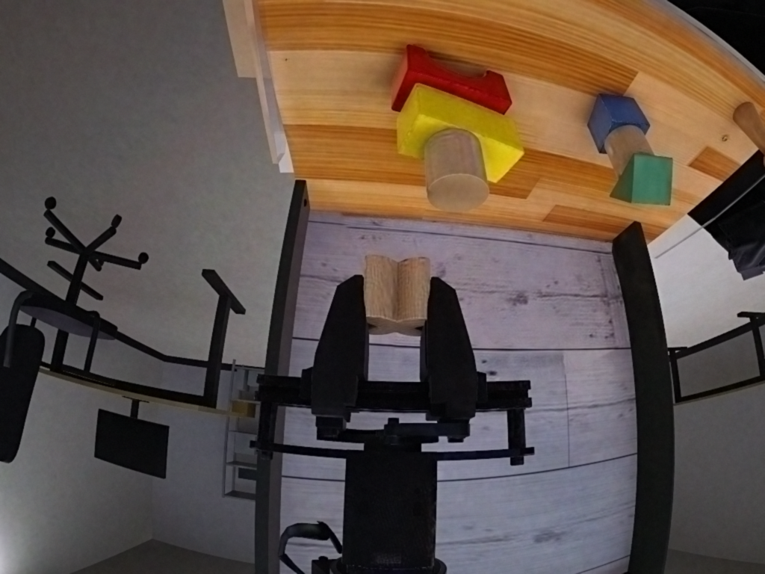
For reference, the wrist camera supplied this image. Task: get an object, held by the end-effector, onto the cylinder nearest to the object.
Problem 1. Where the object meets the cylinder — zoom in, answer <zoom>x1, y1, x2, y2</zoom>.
<zoom>210, 120, 490, 400</zoom>
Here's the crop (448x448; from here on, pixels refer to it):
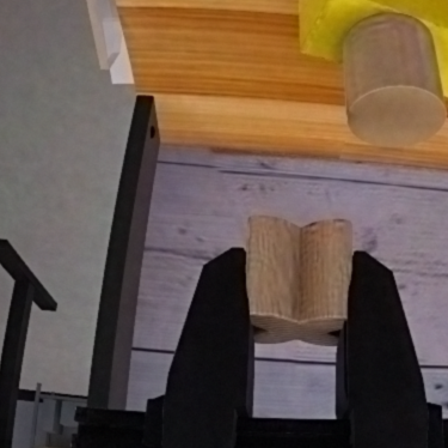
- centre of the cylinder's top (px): (396, 119)
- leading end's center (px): (299, 239)
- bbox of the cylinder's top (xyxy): [346, 86, 447, 148]
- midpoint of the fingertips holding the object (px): (298, 273)
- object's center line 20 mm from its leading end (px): (297, 313)
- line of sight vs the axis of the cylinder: 53°
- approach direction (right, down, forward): [0.03, -0.92, 0.39]
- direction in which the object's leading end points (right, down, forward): [0.04, -0.92, 0.38]
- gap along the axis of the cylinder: 0.0357 m
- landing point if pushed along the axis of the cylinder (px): (300, 127)
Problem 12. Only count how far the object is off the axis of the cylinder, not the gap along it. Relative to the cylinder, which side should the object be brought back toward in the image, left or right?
Right
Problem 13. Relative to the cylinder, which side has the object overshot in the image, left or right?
Left
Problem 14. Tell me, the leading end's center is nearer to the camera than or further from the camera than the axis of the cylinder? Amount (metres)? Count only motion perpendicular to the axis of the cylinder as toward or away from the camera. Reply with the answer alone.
further, 0.0022 m
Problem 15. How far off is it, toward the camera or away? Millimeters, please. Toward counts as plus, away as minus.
-2.2 mm
